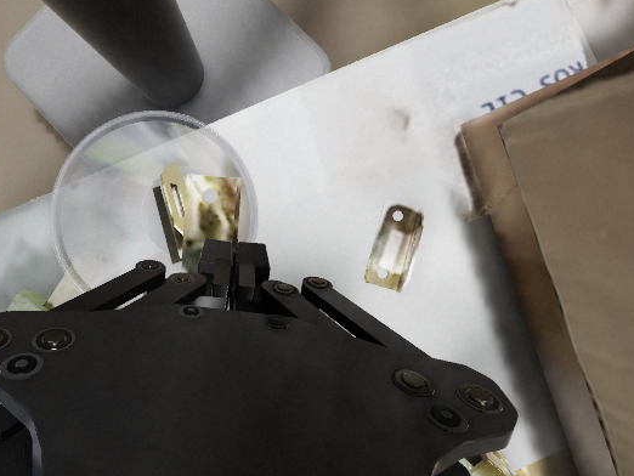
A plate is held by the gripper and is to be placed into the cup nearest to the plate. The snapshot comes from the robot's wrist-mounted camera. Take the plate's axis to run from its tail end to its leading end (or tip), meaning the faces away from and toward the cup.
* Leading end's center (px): [209, 238]
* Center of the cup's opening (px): [151, 216]
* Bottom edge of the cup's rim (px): [150, 316]
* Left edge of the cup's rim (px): [55, 216]
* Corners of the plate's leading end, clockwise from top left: [187, 173], [241, 177], [231, 300], [180, 296]
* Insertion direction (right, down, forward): [0.09, 0.04, 1.00]
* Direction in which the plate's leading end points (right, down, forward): [0.03, -0.18, 0.98]
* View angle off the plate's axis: 17°
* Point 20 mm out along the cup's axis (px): [135, 217]
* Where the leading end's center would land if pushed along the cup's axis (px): [212, 237]
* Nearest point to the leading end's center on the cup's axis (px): [146, 216]
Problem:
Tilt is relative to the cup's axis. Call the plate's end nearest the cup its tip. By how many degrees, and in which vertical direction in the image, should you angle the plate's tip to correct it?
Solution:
13° down
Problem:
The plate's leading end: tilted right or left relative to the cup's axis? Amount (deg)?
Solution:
Left, 3°
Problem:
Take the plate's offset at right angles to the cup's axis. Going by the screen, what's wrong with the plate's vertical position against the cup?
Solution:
It's low
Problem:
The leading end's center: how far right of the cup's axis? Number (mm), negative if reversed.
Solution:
20.2
